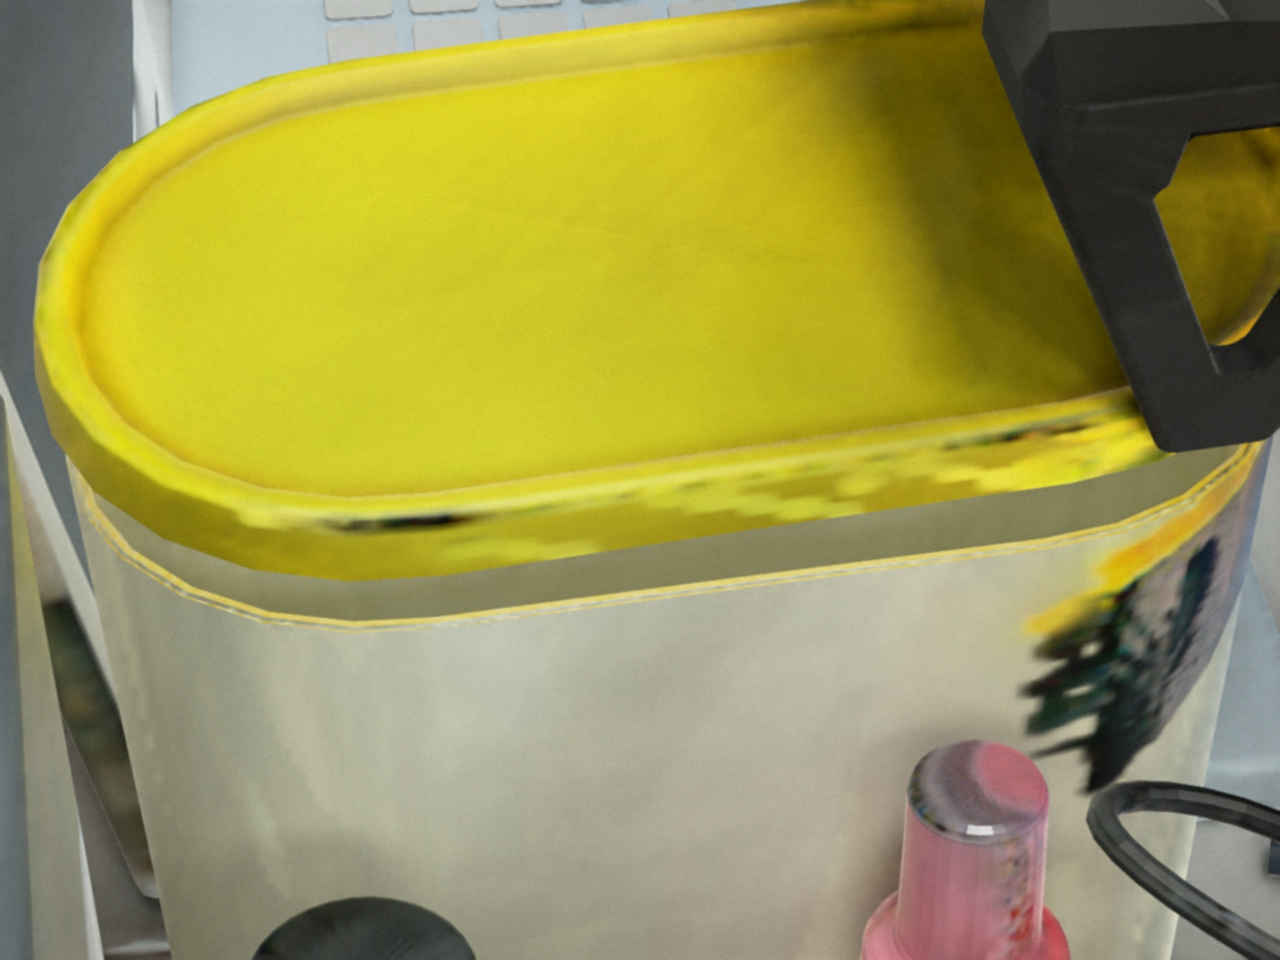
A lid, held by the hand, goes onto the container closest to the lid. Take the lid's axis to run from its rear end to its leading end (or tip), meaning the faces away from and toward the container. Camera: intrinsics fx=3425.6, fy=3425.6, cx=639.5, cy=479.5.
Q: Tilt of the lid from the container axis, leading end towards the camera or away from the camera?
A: away

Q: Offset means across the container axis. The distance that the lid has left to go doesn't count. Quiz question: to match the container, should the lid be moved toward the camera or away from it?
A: Away from it

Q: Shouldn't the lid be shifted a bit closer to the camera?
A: No
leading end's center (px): [686, 292]
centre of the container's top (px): [679, 381]
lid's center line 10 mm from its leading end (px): [686, 233]
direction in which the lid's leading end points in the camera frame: [0.01, 0.70, 0.71]
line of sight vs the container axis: 52°
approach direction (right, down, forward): [0.01, 0.77, 0.64]
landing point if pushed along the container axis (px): [686, 385]
